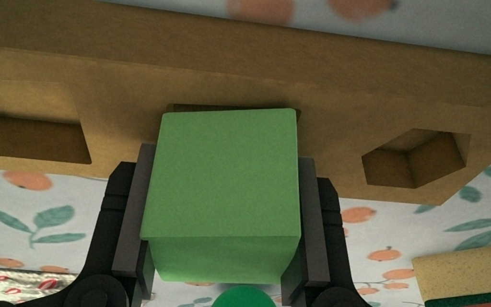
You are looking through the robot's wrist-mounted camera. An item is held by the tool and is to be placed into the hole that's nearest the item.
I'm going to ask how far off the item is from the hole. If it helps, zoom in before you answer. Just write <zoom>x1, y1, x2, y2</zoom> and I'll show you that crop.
<zoom>110, 30, 370, 290</zoom>
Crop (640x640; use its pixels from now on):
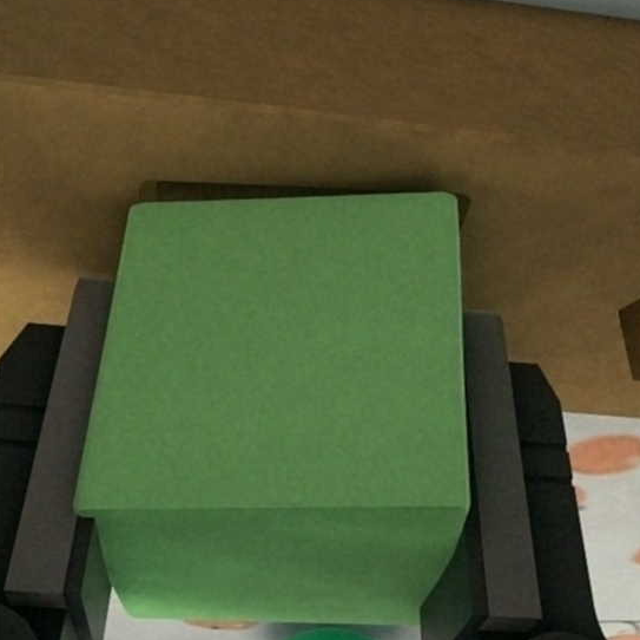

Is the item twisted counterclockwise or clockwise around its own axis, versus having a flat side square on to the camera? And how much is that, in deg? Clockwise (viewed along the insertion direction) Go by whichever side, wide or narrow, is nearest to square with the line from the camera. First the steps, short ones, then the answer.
Across its leading end, its midline runs from (146, 278) to (437, 286)
Square to the camera, that would run from (146, 275) to (437, 288)
So it's rolled about 2° counterclockwise
Answer: counterclockwise, 2°

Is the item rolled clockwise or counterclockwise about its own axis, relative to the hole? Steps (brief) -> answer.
Across its leading end, its midline runs from (146, 278) to (437, 286)
Matched to the hole, that would run from (145, 267) to (434, 296)
So it's rolled about 7° counterclockwise
Answer: counterclockwise

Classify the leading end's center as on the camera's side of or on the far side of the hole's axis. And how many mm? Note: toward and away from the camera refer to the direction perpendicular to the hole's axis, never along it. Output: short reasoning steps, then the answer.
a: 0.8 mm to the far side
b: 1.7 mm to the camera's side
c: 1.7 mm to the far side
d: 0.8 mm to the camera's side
Leading end at (292, 282), hole at (290, 279)
Gap along the axis ≈ 1.7 mm
Pushed straight in, it lands at (293, 271)
Its miss has a component of 8.1 px towards the camera
Scale that way ≈ 4.66 px/mm
Offset = 8.1 / 4.66 = 1.7 mm
Answer: b

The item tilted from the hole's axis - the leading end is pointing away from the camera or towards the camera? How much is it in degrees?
towards, 1°

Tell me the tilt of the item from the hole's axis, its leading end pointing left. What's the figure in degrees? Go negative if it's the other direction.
0

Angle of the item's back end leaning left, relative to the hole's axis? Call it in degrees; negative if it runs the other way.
0

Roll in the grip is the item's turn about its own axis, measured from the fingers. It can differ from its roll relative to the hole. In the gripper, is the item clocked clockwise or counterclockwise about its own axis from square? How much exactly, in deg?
counterclockwise, 6°

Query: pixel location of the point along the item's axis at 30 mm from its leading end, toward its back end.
(283, 499)

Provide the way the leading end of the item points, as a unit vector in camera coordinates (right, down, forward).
[0.01, -0.82, 0.58]

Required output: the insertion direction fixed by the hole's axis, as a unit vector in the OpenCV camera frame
[0.00, -0.81, 0.59]

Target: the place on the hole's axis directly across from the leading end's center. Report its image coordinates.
(290, 290)

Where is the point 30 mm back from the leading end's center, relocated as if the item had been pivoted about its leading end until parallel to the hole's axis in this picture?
(284, 498)
